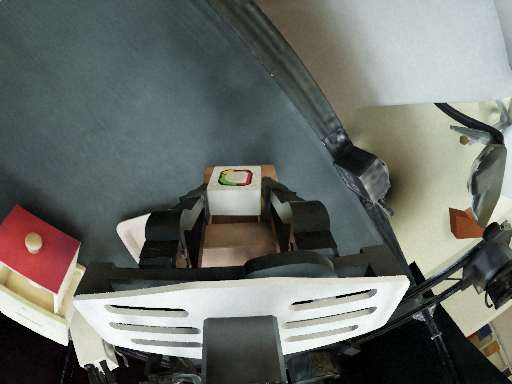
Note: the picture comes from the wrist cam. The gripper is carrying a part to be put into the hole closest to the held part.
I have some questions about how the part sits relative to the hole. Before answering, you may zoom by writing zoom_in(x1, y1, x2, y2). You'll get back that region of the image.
zoom_in(180, 110, 300, 230)
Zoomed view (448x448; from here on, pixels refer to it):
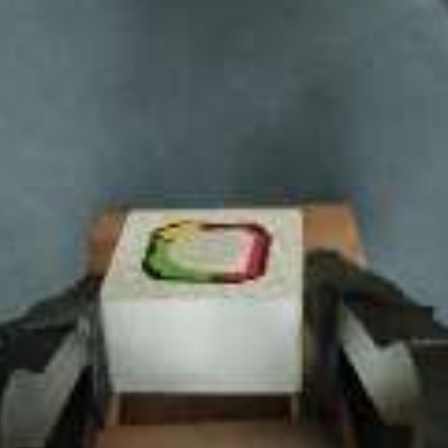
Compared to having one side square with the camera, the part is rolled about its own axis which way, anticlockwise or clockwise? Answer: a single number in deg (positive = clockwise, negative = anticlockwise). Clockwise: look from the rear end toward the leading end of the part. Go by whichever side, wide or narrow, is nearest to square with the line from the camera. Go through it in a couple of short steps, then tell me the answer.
Across its leading end, its midline runs from [125, 342] to [301, 342]
Square to the camera, that would run from [124, 347] to [301, 336]
So it's rolled about 6° clockwise
Answer: 6
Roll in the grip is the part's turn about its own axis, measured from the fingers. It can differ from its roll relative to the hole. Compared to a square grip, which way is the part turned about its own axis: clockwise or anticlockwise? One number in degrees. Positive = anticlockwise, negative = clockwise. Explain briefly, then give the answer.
Across its leading end, its midline runs from [125, 342] to [301, 342]
Square in the fingers, that would run from [124, 346] to [301, 337]
So it's rolled about 6° clockwise
Answer: -6
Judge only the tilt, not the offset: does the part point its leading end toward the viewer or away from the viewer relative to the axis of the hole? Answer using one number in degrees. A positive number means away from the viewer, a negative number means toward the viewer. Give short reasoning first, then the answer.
If it were straight, the part would be seen about 52° from end-on
It's seen about 57° from end-on
Its rear end leans 57 - 52 = 5° away from the viewer, so its leading end points toward the viewer
Answer: -5
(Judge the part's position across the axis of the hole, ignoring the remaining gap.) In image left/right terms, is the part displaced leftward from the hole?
No
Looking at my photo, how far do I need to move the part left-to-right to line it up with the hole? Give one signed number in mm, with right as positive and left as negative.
-2.6 mm
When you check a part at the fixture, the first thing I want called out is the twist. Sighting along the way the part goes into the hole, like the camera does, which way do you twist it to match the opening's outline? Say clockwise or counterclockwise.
counterclockwise
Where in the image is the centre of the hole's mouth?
[201, 360]
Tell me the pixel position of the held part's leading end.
[212, 342]
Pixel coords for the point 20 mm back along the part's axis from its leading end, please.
[207, 257]
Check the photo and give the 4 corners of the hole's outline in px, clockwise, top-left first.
[117, 310], [284, 302], [299, 418], [105, 427]
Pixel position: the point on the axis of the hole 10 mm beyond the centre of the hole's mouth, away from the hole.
[198, 323]
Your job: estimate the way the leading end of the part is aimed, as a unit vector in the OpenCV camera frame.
[0.01, 0.86, 0.51]
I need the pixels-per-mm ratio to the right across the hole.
4.7
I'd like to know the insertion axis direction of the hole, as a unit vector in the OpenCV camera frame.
[0.00, 0.80, 0.59]
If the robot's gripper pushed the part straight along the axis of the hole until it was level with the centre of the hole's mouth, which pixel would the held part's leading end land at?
[213, 359]
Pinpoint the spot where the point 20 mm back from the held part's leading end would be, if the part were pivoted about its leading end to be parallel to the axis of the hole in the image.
[207, 262]
